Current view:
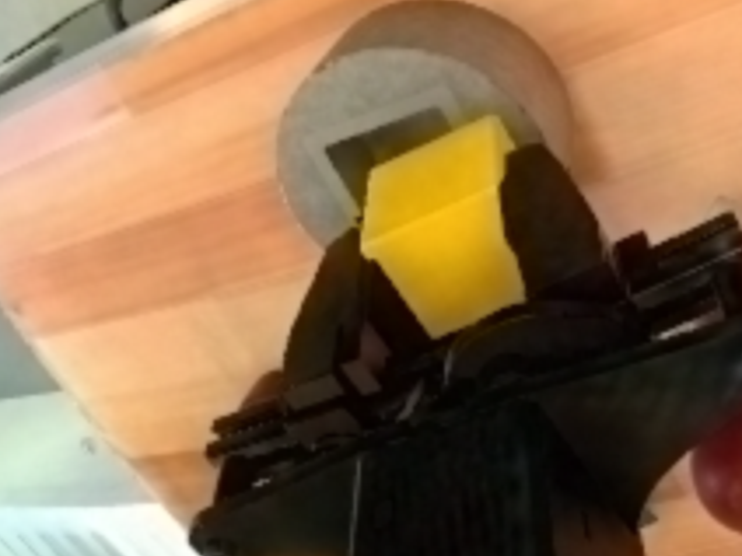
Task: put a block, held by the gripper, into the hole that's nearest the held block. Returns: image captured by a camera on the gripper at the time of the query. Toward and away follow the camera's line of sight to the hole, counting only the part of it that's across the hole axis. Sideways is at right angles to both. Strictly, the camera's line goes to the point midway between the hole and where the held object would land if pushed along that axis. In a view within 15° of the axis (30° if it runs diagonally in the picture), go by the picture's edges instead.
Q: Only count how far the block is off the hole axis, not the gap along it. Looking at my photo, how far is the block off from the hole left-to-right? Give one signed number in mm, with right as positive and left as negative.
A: +11.2 mm
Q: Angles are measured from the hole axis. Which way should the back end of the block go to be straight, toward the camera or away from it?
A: Away from the camera, by 6°.
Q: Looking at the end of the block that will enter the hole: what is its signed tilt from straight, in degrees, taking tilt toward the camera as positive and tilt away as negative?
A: -6°
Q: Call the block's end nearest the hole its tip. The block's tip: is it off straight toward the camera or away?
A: Away, by 6°.
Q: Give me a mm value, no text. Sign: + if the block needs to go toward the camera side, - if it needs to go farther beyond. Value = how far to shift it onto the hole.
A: -6.9
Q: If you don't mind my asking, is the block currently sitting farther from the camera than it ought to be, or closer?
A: closer
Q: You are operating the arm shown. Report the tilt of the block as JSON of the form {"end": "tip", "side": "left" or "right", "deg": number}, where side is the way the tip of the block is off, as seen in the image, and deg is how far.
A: {"end": "tip", "side": "left", "deg": 12}
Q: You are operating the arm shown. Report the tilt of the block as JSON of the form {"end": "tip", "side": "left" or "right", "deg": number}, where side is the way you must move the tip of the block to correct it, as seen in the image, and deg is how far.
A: {"end": "tip", "side": "right", "deg": 12}
